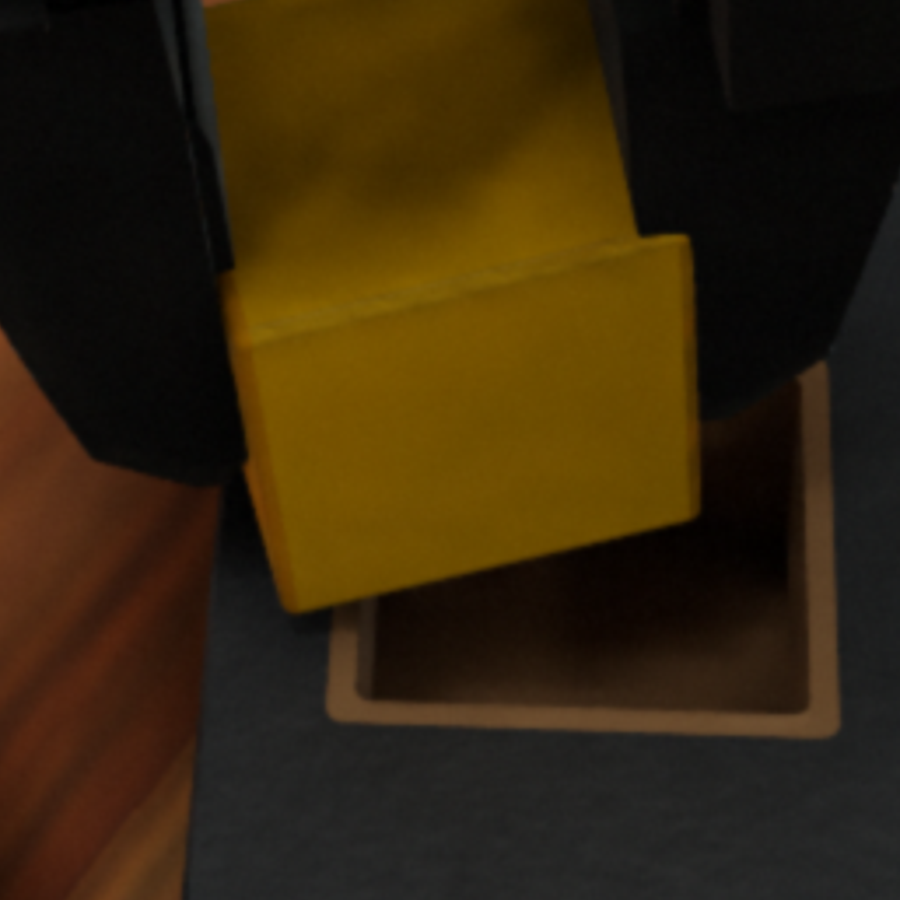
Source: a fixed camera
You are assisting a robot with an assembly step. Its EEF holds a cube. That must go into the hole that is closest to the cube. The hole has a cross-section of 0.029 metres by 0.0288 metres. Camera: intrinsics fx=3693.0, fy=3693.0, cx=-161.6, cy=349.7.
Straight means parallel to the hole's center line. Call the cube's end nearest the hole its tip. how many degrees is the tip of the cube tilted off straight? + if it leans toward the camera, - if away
-4°

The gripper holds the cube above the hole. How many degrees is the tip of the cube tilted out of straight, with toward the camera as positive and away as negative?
-4°

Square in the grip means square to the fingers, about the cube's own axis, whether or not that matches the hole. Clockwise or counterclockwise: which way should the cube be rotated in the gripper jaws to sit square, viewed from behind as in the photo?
Clockwise

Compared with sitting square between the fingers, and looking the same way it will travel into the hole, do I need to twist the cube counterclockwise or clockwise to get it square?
clockwise

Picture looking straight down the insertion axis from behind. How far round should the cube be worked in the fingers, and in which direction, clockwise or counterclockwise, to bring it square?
7° clockwise

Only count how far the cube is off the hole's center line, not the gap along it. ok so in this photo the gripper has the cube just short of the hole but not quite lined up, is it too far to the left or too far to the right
too far to the left

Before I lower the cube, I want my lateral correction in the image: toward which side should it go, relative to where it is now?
The right.

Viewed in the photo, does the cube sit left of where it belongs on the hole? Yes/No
Yes

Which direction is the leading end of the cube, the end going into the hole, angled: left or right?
right

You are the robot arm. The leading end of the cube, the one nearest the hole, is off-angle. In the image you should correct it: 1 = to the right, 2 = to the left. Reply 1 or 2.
2

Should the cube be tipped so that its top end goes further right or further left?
right

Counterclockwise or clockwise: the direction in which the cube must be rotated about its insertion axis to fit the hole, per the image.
clockwise

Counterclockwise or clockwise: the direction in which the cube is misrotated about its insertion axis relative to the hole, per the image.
counterclockwise

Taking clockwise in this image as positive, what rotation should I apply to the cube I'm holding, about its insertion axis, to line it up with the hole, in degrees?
+16°

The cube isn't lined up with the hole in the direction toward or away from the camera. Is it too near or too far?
Too far
